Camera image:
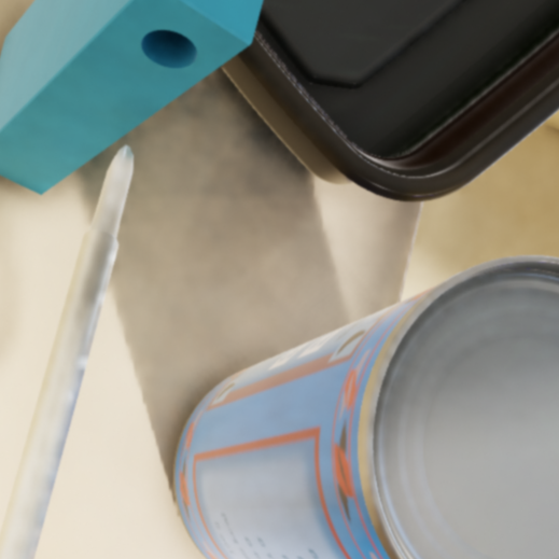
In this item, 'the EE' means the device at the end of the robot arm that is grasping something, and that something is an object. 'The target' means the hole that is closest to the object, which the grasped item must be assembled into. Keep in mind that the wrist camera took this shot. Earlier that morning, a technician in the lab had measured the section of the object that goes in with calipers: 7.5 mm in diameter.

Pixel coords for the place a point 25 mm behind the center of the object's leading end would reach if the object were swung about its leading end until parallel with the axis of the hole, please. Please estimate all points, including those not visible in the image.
[95, 259]
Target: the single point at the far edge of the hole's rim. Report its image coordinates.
[164, 66]
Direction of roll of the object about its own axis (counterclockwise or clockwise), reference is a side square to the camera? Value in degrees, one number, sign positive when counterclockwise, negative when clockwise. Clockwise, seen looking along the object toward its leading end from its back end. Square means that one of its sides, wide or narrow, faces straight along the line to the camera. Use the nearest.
-11
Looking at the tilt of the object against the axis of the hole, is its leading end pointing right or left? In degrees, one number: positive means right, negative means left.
0
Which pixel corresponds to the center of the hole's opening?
[169, 49]
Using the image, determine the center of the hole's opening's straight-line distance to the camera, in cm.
20.1 cm
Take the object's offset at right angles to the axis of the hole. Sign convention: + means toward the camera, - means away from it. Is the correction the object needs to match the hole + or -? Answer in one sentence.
The correction is +.
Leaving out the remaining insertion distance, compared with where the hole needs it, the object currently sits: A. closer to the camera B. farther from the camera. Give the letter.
B
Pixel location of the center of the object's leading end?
[126, 146]
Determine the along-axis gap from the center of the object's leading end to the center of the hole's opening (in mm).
20.7
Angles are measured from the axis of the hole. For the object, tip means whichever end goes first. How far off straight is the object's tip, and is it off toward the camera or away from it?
8°, away from the camera
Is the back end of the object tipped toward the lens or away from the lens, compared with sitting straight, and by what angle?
Toward the lens, 8°
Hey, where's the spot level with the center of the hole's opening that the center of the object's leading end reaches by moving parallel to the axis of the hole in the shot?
[152, 54]
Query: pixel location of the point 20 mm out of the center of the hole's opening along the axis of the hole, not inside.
[144, 140]
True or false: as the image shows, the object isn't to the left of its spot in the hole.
False
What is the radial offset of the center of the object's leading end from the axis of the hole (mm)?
4.4
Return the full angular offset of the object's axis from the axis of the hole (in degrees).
8
